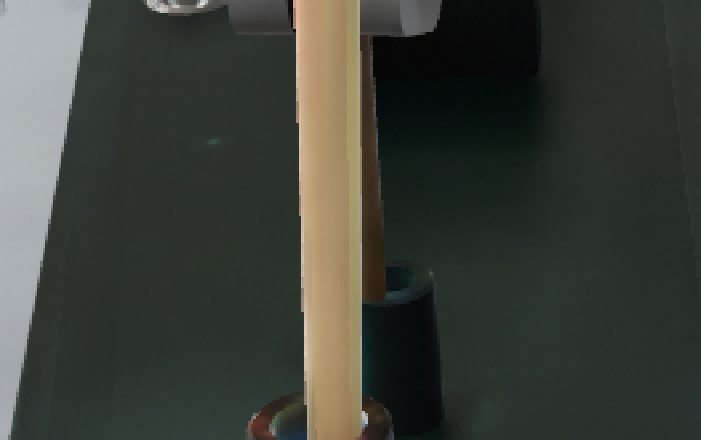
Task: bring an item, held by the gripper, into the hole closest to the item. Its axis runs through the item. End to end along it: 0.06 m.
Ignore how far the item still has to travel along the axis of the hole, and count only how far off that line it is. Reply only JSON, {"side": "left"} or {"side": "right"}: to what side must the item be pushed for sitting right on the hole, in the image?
{"side": "right"}
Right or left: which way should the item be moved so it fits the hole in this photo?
right
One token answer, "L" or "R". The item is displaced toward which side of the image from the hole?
L
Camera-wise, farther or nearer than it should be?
Nearer
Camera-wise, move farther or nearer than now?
Farther
